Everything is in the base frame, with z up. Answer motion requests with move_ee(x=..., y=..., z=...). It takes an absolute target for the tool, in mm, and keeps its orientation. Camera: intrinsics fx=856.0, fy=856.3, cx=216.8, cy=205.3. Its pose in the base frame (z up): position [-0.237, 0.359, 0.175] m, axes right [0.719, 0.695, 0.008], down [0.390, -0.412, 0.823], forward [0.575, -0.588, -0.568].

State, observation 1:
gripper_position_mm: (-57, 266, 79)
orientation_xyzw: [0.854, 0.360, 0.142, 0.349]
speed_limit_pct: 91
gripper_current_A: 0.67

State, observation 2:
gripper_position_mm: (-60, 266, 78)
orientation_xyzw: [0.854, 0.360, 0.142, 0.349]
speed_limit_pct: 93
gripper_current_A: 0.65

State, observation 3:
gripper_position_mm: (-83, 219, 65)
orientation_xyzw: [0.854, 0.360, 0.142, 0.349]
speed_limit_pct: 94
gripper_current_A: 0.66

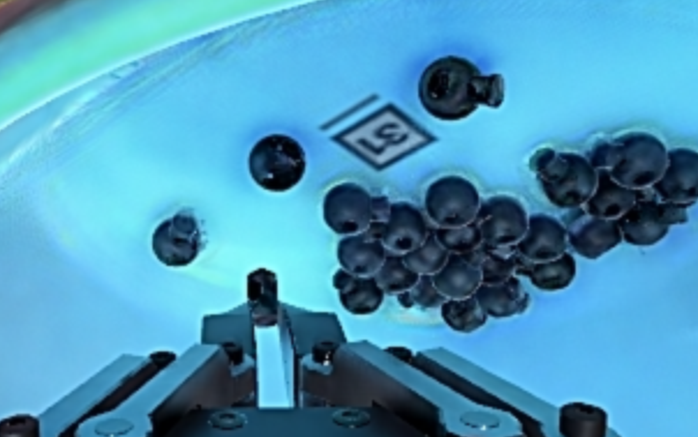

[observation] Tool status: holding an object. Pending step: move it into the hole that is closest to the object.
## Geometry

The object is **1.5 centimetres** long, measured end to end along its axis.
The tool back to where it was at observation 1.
move_ee(x=-57, y=266, z=79)
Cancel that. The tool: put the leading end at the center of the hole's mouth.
move_ee(x=-72, y=218, z=29)
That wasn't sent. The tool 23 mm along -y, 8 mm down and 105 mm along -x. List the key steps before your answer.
Now at (-83, 219, 65)
Move by (-105, -23, -8)
x: -83 - 105 = -188
y: 219 - 23 = 196
z: 65 - 8 = 57
Answer: move_ee(x=-188, y=196, z=57)
